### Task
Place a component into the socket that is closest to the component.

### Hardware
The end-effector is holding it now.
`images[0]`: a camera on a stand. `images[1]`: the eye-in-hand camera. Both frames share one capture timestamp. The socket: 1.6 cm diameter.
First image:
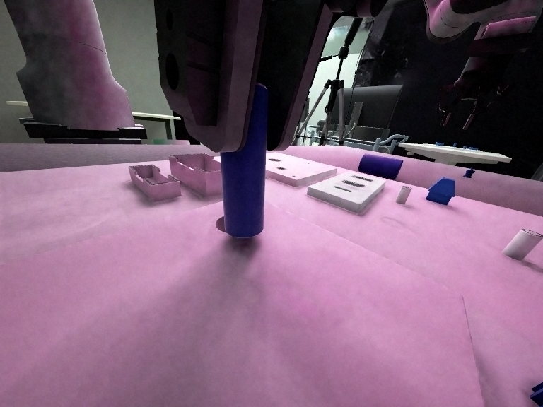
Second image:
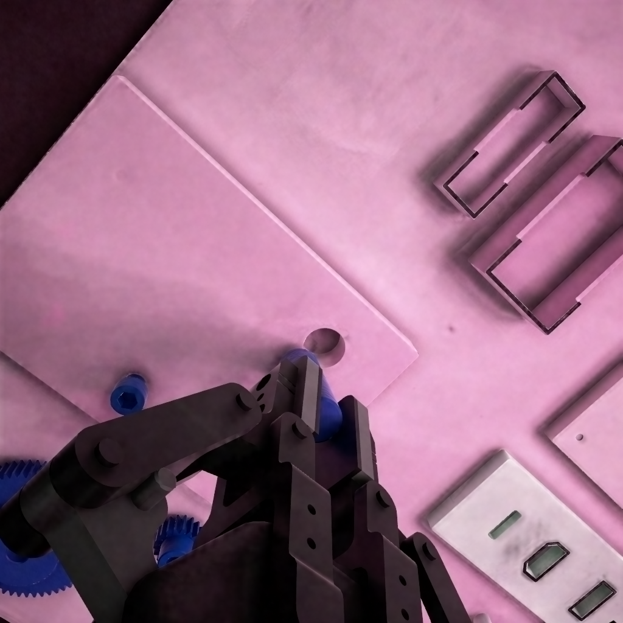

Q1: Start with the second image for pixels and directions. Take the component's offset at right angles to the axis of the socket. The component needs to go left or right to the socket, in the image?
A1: Right

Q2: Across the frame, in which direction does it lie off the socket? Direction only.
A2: left

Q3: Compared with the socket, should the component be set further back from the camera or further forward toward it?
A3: Further forward

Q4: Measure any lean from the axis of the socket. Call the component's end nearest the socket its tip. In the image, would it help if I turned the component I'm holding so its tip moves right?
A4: Yes

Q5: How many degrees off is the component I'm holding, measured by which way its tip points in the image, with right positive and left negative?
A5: -4.0°

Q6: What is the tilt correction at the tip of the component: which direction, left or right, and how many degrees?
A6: Right, 4.0°
